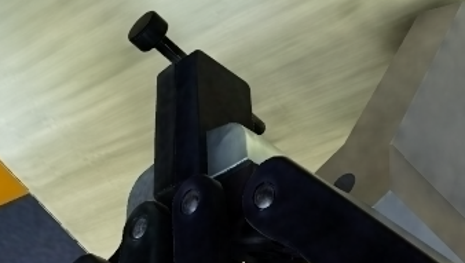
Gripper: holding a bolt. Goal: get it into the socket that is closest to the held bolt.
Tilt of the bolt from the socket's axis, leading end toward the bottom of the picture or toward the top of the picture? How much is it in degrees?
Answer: up, 2 degrees

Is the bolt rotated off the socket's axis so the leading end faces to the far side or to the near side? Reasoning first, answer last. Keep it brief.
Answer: Leading end at [261, 130]
30 mm back along its center line: [187, 65]
If it were straight, that would be at [186, 58]
The difference has a component of 4.4 px to the near side
At about 0.9 px/mm, that's 4.4 / 0.9 = 4.9 mm
Its tail end leans asin(4.9 / 30) = 9° that way, so its leading end points to the far side
Answer: far side

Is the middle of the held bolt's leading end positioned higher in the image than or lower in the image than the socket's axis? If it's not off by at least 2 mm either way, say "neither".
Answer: lower

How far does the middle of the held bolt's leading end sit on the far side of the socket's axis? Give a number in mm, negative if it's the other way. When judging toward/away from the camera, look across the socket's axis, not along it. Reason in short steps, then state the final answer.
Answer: Leading end at [261, 130], socket at [342, 186]
Gap along the axis ≈ 31.3 mm
Pushed straight in, it lands at [333, 198]
Its miss has a component of 1.8 px to the near side
Scale that way ≈ 1.93 px/mm
Offset = 1.8 / 1.93 = 0.9 mm
Answer: -0.9
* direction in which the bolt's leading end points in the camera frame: [0.67, 0.63, 0.39]
